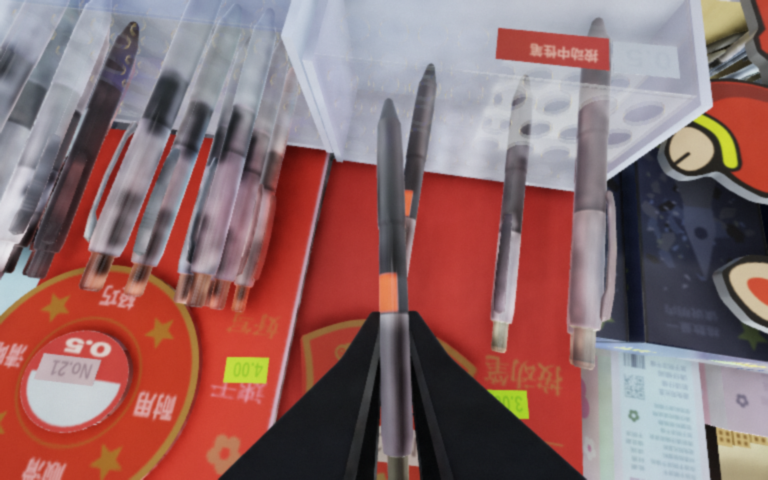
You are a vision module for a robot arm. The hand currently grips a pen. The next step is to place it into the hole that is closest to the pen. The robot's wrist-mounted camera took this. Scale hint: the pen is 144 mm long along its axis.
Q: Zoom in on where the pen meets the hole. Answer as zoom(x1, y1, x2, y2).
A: zoom(350, 40, 490, 180)
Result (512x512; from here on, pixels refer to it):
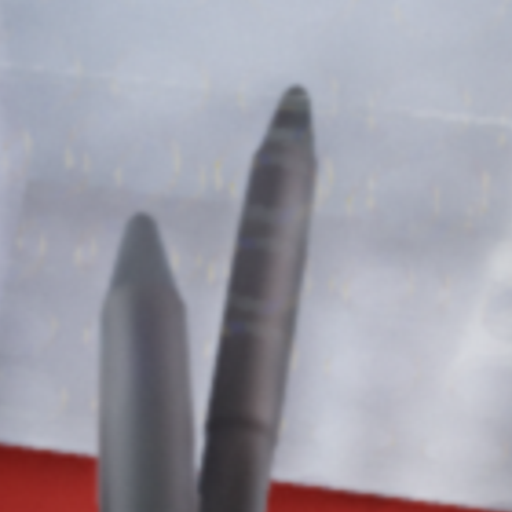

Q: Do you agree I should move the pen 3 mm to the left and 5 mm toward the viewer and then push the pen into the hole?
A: No. Swing the pen's back end 10 deg to the left and 3 deg away from the viewer, pivoting on its leading end. Then make that move, and slide it straight in.

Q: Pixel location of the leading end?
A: (141, 219)

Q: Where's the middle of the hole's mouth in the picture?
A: (121, 166)

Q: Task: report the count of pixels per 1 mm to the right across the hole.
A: 8.8

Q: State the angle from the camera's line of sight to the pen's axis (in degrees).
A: 49 deg

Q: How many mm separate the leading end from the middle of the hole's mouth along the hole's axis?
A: 2 mm

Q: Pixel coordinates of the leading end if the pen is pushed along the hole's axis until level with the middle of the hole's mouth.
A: (144, 202)
